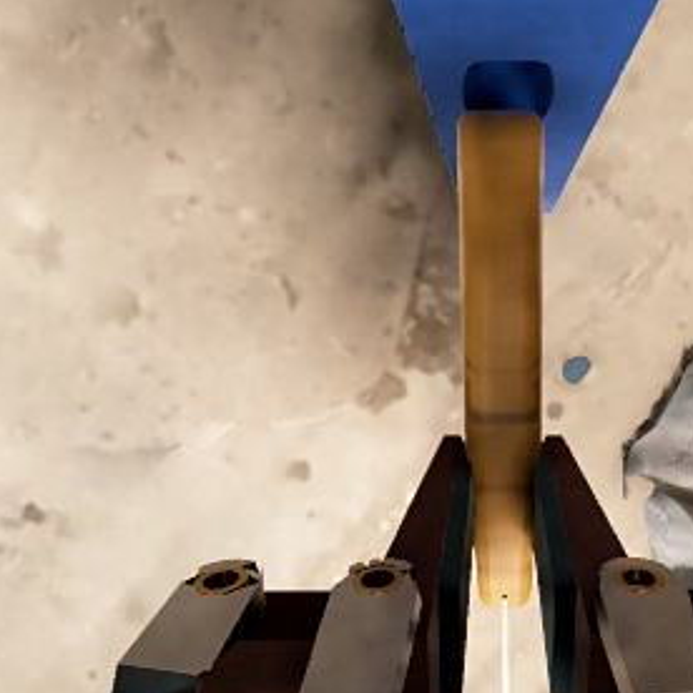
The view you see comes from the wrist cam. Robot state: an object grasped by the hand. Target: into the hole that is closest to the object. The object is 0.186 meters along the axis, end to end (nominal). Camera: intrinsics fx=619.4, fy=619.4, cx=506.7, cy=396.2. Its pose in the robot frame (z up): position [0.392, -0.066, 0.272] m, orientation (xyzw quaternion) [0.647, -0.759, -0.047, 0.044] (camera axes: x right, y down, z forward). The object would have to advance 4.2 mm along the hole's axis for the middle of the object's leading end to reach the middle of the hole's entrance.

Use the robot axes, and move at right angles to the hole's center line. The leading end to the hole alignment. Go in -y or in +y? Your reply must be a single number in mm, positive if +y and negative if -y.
-1.6
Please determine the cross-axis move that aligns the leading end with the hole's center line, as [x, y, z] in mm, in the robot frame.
[-0.2, -1.6, -3.5]
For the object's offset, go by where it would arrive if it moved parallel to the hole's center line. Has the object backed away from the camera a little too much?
No
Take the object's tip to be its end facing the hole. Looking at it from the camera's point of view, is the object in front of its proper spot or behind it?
front
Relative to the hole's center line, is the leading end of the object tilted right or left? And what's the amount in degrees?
0°
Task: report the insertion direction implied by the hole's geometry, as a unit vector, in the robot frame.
[0.99, -0.15, 0.00]
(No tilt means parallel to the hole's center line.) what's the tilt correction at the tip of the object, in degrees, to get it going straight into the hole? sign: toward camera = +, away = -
-6°
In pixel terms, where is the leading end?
[500, 115]
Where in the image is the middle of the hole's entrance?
[507, 99]
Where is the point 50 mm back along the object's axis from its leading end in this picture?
[502, 365]
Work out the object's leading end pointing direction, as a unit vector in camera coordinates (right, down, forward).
[-0.01, -0.97, -0.24]
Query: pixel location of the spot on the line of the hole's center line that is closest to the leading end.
[508, 121]
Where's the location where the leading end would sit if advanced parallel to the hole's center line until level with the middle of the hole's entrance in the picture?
[499, 92]
